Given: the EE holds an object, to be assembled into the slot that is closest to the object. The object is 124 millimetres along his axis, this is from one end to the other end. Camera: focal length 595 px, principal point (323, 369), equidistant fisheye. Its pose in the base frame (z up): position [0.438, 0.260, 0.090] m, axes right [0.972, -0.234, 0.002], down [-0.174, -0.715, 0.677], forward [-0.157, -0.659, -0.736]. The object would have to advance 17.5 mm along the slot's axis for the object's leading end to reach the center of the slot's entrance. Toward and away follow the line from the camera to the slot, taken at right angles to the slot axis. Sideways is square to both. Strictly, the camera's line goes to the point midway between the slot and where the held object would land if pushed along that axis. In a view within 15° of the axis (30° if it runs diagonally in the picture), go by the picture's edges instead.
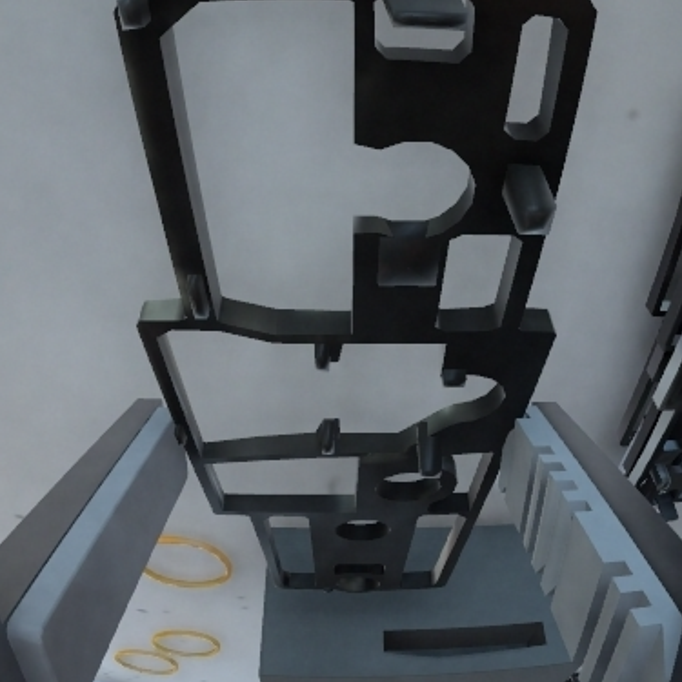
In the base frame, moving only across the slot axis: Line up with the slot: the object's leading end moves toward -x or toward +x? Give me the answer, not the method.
+x
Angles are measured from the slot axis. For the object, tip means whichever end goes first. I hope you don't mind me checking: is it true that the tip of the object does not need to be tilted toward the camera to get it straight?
No
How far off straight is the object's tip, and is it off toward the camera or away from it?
9.0°, away from the camera
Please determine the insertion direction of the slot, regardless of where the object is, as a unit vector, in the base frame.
[-0.23, -0.97, 0.00]
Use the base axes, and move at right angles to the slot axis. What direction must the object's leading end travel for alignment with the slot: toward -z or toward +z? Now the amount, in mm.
+z, 8.7 mm
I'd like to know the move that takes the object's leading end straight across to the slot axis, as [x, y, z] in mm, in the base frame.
[26.7, -6.3, 8.7]
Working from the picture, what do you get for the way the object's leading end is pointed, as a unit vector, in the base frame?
[-0.20, -0.97, -0.16]
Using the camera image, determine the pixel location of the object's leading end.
(360, 585)
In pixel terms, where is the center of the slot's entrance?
(466, 641)
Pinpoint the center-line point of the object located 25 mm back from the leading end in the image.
(363, 547)
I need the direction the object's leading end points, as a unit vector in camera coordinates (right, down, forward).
[0.03, 0.62, 0.78]
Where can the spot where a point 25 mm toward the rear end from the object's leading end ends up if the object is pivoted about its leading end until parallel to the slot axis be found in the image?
(366, 529)
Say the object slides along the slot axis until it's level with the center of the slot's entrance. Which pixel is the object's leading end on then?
(357, 615)
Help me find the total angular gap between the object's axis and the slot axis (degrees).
9.2 degrees
